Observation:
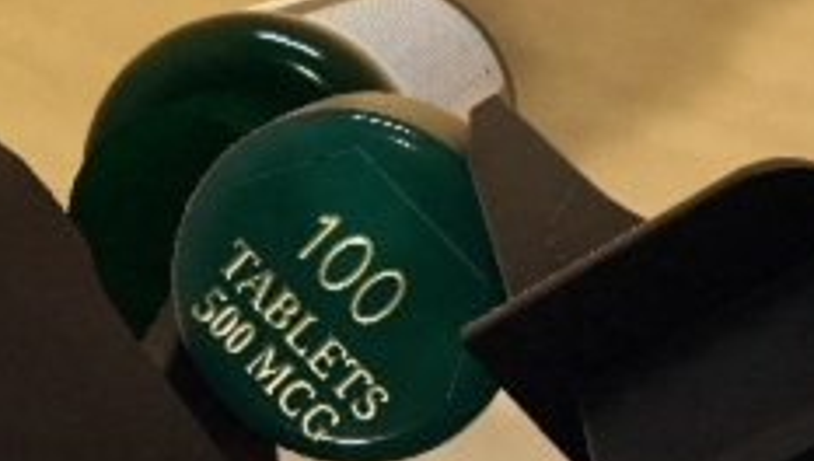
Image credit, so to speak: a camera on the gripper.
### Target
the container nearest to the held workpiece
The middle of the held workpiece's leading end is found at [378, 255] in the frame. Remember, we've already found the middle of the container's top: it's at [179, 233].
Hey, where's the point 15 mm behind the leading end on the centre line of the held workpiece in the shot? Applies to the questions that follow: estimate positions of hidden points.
[346, 287]

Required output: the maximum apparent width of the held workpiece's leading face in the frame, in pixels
335 px

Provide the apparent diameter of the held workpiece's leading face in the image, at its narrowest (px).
314 px

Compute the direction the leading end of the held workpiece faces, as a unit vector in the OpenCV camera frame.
[0.24, -0.11, 0.96]

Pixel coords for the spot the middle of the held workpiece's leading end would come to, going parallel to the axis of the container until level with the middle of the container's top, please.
[388, 247]

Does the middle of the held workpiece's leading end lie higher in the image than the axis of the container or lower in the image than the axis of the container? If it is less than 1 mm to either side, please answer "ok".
ok

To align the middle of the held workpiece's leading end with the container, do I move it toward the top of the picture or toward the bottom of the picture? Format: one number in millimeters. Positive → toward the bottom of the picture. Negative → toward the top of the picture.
-0.1
